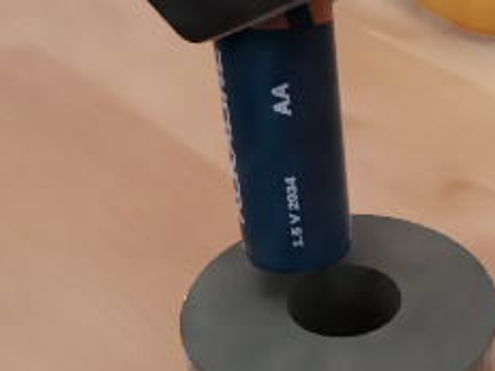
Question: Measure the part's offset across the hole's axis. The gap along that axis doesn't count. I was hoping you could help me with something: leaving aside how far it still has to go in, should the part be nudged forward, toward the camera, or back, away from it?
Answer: forward

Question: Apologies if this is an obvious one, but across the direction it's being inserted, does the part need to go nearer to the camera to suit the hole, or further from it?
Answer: nearer

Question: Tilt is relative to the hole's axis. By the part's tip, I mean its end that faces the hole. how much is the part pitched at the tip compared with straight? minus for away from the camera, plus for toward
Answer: +12°

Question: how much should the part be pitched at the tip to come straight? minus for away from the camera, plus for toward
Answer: -12°

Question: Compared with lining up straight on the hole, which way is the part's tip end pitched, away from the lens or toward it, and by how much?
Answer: Toward the lens, 12°

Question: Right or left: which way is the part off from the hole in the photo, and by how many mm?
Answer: Left, 5.3 mm

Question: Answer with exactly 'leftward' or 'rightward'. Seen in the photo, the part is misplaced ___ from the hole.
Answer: leftward

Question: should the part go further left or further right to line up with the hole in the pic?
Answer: further right
